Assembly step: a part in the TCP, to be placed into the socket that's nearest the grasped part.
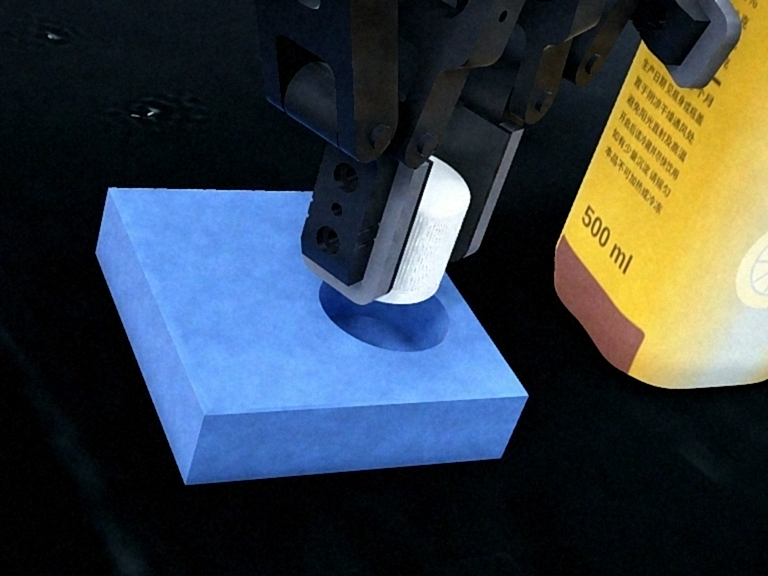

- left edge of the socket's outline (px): x=320, y=285
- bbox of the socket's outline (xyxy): [319, 266, 449, 351]
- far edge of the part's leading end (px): x=391, y=236
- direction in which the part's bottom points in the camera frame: [-0.27, 0.79, 0.55]
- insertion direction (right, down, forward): [-0.27, 0.79, 0.55]

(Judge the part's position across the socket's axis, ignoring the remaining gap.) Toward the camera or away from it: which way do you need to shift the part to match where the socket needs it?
Toward

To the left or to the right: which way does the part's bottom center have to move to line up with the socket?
right

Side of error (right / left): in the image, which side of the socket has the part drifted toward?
Left
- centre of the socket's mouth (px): x=385, y=307
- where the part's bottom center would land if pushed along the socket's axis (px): x=370, y=293
